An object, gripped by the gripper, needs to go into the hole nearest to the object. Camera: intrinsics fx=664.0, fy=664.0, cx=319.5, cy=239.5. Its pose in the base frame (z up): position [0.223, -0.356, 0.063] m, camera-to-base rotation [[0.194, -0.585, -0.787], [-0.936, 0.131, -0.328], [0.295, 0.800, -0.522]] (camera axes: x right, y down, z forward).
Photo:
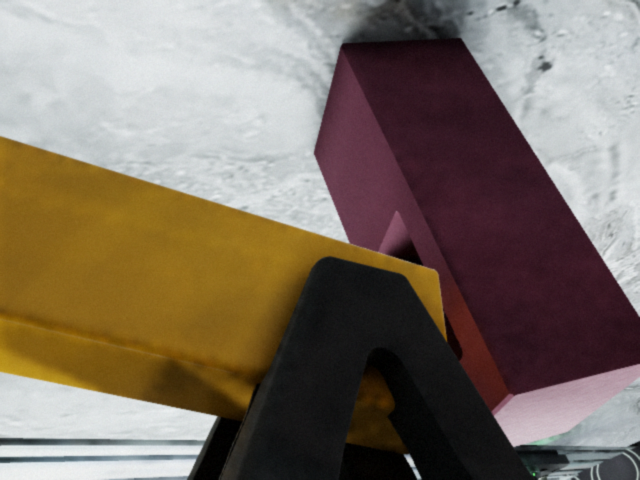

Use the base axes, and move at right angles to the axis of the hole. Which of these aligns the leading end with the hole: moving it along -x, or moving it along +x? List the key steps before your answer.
Move toward the bottom of the picture ≈ -10.2 mm, along [-0.40, 0.00, 0.92]
Move to the far side ≈ 17.7 mm, along [-0.92, -0.01, -0.40]
x: -10.2 × -0.4 + 17.7 × -0.92 = -12.2 mm
Answer: -x

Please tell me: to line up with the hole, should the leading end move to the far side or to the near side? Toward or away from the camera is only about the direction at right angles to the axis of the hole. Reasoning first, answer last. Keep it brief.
Leading end at (425, 359), hole at (413, 303)
Gap along the axis ≈ 8.5 mm
Pushed straight in, it lands at (470, 350)
Its miss has a component of 45.3 px to the near side
Scale that way ≈ 2.56 px/mm
Offset = 45.3 / 2.56 = 17.7 mm
Answer: far side

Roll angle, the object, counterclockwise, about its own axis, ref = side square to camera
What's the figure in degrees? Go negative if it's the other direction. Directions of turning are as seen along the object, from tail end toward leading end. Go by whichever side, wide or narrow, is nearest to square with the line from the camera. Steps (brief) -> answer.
Across its leading end, its midline runs from (418, 291) to (433, 440)
Square to the camera, that would run from (444, 278) to (405, 444)
So it's rolled about 35° counterclockwise
Answer: +35

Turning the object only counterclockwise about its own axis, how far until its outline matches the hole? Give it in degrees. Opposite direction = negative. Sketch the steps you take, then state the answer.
Across its leading end, its midline runs from (418, 291) to (433, 440)
Matched to the hole, that would run from (418, 290) to (432, 441)
So it's rolled about 1° counterclockwise
Answer: -1

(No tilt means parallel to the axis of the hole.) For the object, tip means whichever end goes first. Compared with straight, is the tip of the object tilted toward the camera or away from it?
The tip is tilted 6° away from the camera.

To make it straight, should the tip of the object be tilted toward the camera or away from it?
The tip should be tilted 6° toward the camera.

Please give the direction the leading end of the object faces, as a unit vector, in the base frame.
[-0.23, -0.92, 0.33]

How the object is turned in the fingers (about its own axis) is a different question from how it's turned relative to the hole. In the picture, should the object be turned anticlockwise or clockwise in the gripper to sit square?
clockwise

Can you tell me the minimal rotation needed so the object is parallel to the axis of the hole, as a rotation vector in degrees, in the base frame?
[19, 0, 14]

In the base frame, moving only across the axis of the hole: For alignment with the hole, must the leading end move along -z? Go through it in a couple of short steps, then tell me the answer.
Move toward the bottom of the picture ≈ -10.2 mm, along [-0.40, 0.00, 0.92]
Move to the far side ≈ 17.7 mm, along [-0.92, -0.01, -0.40]
z: -10.2 × 0.92 + 17.7 × -0.4 = -16.5 mm
Answer: yes
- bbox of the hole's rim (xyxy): [372, 208, 464, 399]
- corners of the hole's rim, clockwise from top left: (396, 208), (464, 354), (429, 399), (372, 263)
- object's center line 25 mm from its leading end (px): (284, 323)
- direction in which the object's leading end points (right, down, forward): [0.91, 0.28, 0.31]
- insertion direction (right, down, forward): [0.94, -0.14, 0.32]
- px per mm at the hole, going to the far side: 2.2
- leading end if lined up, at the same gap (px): (373, 310)
